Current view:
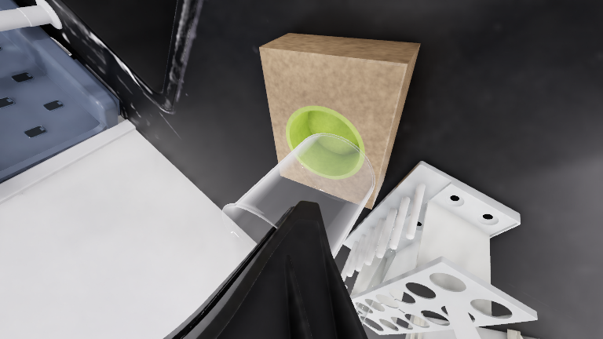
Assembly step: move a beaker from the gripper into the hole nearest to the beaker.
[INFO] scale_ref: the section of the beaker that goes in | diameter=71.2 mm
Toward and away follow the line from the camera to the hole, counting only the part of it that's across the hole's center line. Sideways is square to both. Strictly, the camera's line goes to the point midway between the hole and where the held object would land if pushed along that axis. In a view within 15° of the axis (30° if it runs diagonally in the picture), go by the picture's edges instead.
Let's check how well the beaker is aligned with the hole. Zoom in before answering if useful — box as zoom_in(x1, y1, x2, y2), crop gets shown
zoom_in(250, 40, 460, 250)
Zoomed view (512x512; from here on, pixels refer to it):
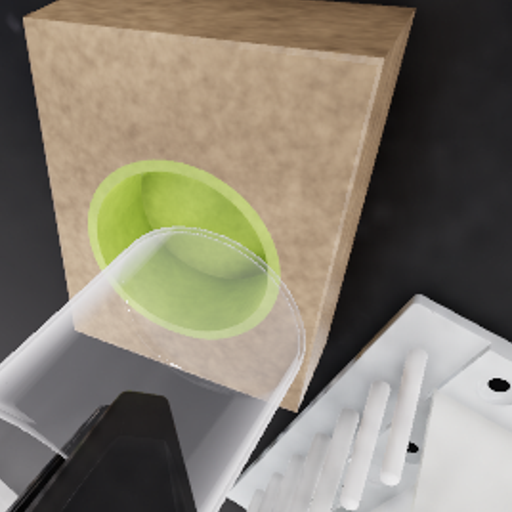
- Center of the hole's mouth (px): (176, 258)
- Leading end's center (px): (207, 313)
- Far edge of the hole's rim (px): (144, 309)
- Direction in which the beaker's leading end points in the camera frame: [0.55, -0.58, 0.60]
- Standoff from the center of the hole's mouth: 23.5 mm
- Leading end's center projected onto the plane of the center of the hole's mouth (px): (232, 275)
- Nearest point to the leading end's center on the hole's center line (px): (148, 294)
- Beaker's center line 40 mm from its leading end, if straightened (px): (154, 394)

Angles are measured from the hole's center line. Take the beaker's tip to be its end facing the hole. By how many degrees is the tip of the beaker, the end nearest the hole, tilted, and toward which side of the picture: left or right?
4° to the right

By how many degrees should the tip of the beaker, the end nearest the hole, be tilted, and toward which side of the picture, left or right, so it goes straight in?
4° to the left

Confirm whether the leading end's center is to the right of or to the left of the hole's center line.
Right

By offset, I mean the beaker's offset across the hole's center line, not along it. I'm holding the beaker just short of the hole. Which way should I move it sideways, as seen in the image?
Left.

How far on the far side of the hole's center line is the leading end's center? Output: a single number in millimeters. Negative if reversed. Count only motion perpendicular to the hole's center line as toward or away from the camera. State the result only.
-9.5

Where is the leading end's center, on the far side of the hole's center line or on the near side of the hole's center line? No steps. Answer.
Near side
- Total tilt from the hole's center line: 4°
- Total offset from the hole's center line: 23.1 mm
